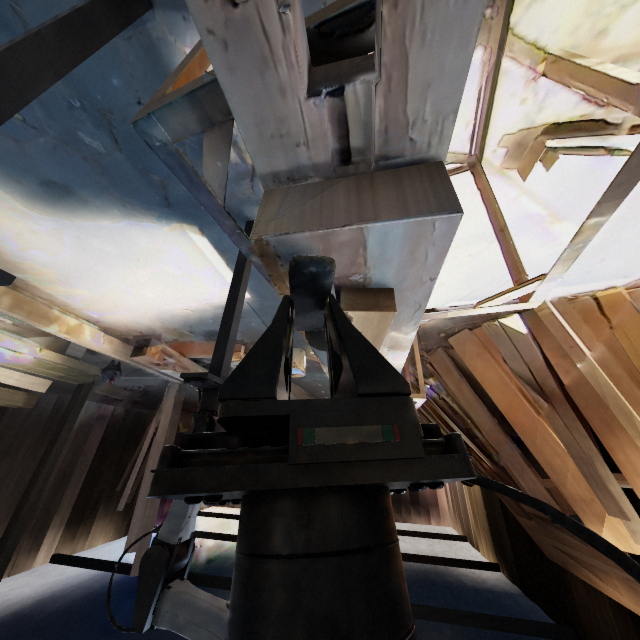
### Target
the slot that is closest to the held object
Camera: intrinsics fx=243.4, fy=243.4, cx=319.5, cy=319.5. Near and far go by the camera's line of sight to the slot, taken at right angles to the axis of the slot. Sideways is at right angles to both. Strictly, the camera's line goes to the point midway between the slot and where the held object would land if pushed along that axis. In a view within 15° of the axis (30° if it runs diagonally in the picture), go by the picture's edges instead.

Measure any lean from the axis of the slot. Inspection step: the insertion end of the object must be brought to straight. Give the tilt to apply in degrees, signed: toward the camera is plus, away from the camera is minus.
8°
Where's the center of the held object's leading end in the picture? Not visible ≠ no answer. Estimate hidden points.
(308, 330)
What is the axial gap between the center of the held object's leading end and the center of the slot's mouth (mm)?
4
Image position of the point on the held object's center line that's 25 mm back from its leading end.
(309, 315)
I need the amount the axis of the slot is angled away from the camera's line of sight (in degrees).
29
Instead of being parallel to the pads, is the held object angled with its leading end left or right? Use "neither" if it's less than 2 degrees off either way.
neither
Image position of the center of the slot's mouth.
(327, 328)
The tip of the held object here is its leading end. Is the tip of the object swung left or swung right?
It's swung left.
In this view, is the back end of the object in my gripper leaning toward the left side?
No
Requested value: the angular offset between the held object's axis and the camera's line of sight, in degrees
25
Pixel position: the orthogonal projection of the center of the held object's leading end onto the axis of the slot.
(326, 326)
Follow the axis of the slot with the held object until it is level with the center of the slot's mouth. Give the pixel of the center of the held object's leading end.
(309, 332)
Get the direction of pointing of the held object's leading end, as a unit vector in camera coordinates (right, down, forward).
[-0.07, 0.46, 0.89]
